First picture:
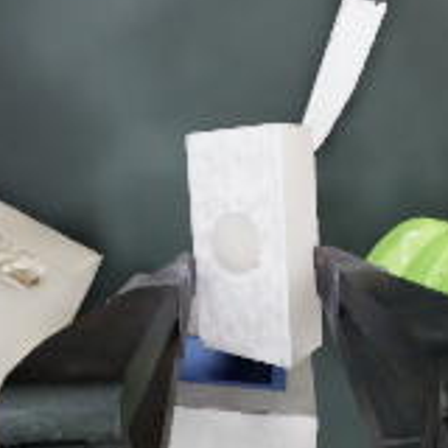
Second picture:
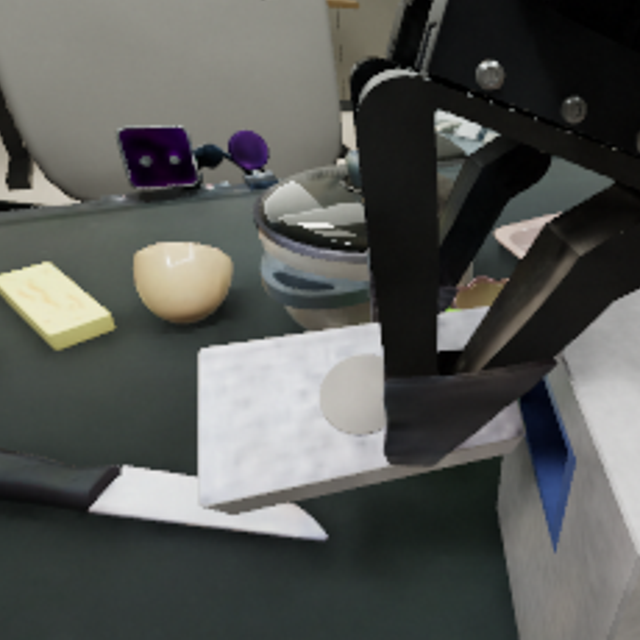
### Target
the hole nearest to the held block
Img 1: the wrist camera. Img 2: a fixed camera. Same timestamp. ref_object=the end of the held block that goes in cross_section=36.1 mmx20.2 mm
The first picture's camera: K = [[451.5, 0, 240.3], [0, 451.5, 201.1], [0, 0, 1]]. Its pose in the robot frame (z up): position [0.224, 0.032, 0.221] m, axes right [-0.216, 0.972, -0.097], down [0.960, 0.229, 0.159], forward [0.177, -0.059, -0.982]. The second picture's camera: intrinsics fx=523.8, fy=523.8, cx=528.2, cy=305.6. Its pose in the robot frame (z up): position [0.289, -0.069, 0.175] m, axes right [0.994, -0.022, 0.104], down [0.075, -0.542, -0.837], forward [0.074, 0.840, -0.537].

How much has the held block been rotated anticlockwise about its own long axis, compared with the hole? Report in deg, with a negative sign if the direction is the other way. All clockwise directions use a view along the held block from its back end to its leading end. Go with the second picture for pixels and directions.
-31
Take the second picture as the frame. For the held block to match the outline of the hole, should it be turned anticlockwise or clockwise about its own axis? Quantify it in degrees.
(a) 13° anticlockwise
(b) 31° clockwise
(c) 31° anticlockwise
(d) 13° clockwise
c
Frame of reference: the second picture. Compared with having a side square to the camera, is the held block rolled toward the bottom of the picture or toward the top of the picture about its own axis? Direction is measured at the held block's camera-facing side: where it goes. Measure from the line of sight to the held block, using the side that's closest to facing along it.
up
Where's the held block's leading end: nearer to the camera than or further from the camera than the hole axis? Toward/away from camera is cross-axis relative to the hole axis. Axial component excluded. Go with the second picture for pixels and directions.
further
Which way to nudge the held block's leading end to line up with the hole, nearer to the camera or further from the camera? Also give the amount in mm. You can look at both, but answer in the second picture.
nearer, 12 mm
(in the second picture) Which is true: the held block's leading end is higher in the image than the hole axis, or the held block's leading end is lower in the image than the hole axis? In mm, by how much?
higher, 12 mm
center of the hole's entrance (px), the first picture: (210, 357)
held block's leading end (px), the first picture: (260, 345)
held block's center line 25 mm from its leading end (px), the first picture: (256, 272)
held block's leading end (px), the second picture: (504, 379)
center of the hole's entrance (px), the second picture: (539, 422)
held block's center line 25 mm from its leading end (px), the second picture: (411, 396)
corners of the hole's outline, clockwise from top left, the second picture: (528, 331), (568, 452), (551, 529), (519, 402)
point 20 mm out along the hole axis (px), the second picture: (458, 428)
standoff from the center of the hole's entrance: 6 mm
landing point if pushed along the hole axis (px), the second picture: (526, 378)
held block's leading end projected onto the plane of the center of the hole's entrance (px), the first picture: (259, 362)
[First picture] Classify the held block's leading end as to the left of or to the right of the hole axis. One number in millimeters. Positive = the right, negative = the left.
16
